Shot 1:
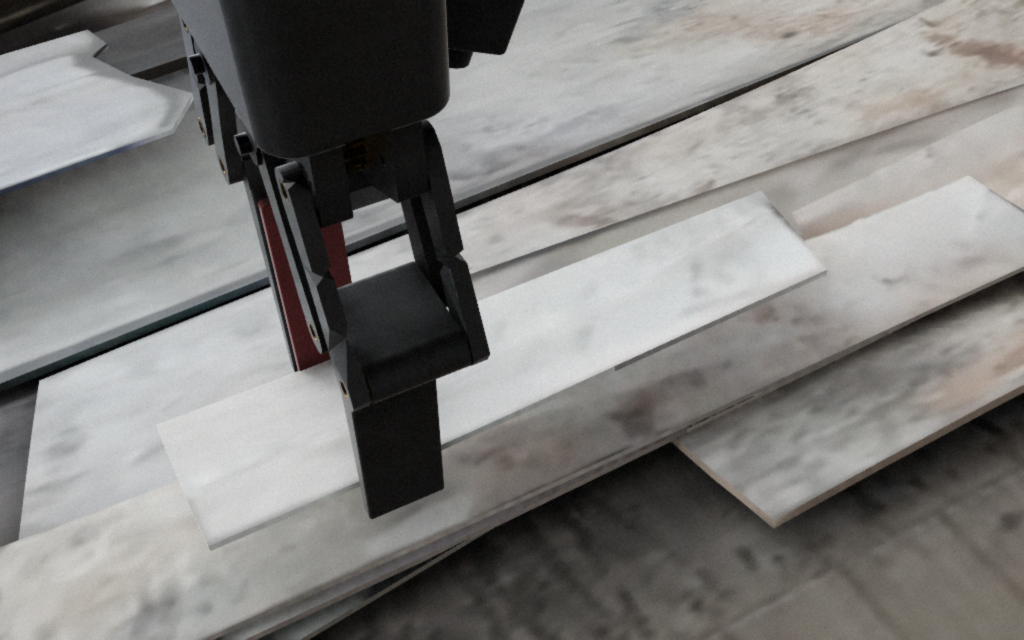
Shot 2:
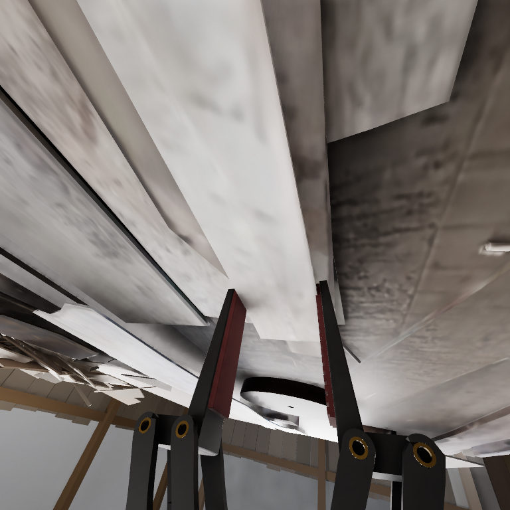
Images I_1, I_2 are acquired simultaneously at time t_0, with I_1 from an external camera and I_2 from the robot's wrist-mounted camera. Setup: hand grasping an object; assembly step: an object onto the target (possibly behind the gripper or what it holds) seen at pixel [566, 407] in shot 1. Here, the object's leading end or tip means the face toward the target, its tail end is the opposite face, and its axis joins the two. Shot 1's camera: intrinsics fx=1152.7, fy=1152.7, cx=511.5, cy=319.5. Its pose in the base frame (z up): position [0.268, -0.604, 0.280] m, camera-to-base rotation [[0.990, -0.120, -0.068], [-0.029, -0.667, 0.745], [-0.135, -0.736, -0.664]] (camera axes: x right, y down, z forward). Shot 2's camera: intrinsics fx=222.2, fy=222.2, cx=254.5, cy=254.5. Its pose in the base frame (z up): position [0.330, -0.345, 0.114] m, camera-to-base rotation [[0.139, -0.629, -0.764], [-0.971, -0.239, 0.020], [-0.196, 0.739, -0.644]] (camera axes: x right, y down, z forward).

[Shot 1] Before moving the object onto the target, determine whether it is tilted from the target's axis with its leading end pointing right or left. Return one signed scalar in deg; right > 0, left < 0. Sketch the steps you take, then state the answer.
Leading end at [528, 344]
10 mm back along its center line: [524, 320]
If it were straight, that would be at [524, 321]
The difference has a component of 0.7 px right
At about 3.26 px/mm, that's 0.7 / 3.26 = 0.2 mm
Its tail end leans asin(0.2 / 10) = 1° that way, so its leading end points left
Final answer: -1
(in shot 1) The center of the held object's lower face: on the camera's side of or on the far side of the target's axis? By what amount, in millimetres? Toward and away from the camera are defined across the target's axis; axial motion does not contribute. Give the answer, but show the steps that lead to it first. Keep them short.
Shot 1: leading end at [528, 344], target at [566, 407]
Shot 2: leading end at [255, 239], target at [278, 202]
Let g be the gap along the axis, d the offset away from shot 1's camera, and s the offset to the right in shot 1
s ≈ -8.7 mm
In shot 1 it looks 20.9 mm out along the axis: 0.69 g + 0.72 d + 0.01 s = 20.9
In shot 2 it looks -7.6 mm across the axis (right is positive): -1.0 d - 0.02 s = -7.6
Solving: g = 22.3 mm, d = 7.8 mm
Final answer: Far side, 7.8 mm
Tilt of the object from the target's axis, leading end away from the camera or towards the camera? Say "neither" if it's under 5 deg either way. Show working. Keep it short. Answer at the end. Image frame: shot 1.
If it were straight, the object would be seen about 47° from end-on
It's seen about 48° from end-on
Its tail end leans 48 - 47 = 1° away from the camera, so its leading end points towards the camera
Final answer: neither
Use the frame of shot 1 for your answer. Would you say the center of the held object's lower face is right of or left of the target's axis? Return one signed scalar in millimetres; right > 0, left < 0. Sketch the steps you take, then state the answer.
Leading end at [528, 344], target at [566, 407]
Gap along the axis ≈ 22.2 mm
Pushed straight on, it lands at [536, 394]
Its miss has a component of 26.9 px left
Scale that way ≈ 3.1 px/mm
Offset = 26.9 / 3.1 = 8.7 mm
Final answer: -8.7
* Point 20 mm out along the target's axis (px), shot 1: [559, 362]
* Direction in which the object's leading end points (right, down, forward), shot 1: [0.11, 0.75, 0.65]
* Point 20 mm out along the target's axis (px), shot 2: [273, 227]
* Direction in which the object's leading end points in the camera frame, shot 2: [0.21, -0.72, 0.66]
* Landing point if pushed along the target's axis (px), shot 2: [262, 212]
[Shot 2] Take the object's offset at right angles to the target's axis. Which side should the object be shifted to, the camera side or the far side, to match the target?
The camera side, 9.2 mm.
